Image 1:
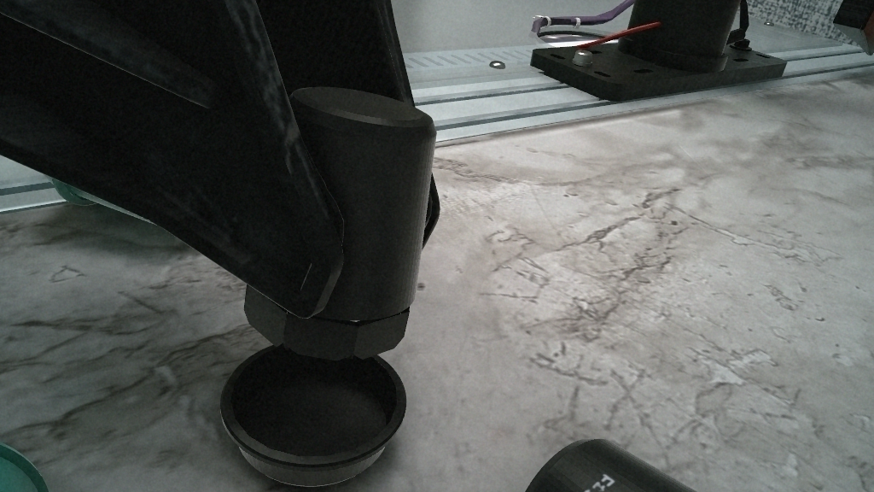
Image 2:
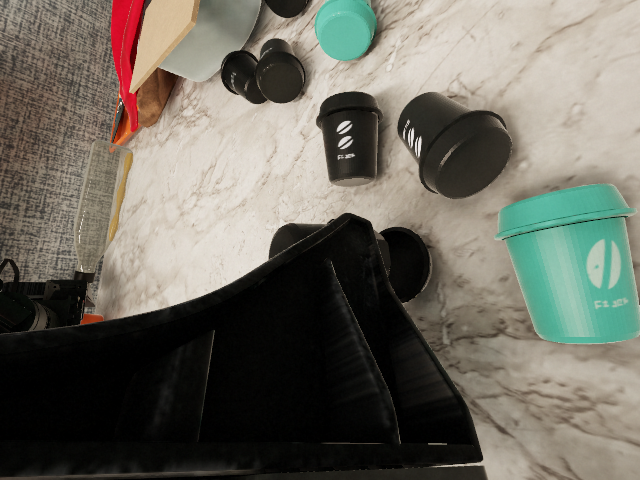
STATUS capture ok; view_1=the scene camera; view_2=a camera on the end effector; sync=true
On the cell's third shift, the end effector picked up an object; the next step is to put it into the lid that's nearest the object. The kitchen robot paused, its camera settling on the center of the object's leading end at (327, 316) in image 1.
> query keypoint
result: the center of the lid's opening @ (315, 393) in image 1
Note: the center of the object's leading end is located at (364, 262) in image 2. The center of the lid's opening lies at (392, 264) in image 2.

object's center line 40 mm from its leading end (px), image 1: (364, 108)
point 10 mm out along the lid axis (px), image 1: (317, 354)
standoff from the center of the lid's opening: 0.018 m
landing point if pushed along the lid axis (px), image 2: (388, 266)
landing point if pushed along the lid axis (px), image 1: (323, 387)
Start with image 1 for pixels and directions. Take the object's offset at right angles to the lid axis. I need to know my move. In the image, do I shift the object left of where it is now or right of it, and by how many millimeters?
Left of it, 1 mm
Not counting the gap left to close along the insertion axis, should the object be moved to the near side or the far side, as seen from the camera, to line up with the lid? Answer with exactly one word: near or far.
near
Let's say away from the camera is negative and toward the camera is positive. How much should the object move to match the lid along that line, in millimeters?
+2 mm
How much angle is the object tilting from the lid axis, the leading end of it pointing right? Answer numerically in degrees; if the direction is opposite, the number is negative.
-6
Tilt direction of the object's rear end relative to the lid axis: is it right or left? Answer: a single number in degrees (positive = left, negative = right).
-6
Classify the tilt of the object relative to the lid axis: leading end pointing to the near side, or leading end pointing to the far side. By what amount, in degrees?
near side, 7°
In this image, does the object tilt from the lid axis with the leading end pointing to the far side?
no
